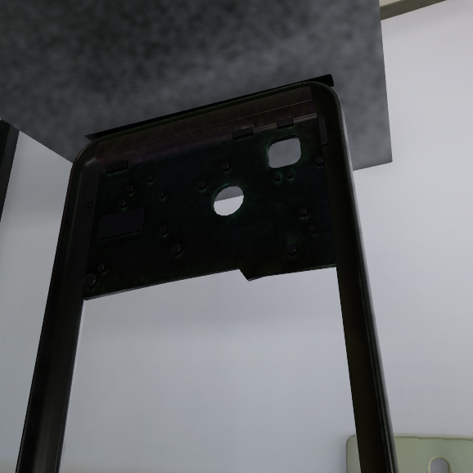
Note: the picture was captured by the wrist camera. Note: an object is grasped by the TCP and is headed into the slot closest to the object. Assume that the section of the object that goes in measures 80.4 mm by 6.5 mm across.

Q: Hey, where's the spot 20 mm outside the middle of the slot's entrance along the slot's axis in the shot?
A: (212, 168)
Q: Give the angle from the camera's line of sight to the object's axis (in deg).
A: 52°
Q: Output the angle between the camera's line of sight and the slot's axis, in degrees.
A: 59°
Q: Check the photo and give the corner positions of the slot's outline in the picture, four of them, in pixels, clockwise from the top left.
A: (83, 135), (331, 73), (334, 86), (96, 145)
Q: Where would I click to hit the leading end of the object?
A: (201, 115)
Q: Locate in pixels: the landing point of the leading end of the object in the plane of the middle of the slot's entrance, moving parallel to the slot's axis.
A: (198, 89)
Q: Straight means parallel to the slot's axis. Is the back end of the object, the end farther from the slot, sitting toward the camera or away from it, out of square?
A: Toward the camera
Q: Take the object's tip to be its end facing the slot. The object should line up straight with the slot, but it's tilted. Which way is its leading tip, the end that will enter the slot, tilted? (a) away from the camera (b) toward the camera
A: a
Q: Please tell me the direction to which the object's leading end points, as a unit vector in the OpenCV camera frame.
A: [-0.07, -0.85, 0.52]
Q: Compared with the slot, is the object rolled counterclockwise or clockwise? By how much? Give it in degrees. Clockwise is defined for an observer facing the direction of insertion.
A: Counterclockwise, 5°
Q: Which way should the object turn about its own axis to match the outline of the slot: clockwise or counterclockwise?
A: Clockwise
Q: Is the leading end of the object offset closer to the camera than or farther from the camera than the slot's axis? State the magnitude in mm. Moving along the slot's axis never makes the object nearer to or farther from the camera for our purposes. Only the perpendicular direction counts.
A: Closer, 12.7 mm
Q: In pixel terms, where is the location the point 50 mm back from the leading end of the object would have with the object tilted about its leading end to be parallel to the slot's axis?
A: (216, 291)
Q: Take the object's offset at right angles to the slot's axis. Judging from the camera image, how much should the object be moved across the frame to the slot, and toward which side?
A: 1.9 mm toward the right
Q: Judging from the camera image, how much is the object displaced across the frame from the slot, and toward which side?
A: 1.9 mm toward the left
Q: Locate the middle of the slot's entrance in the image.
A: (207, 111)
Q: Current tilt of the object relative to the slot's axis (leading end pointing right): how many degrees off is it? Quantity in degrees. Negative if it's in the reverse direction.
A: 5
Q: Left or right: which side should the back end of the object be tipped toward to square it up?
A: Right
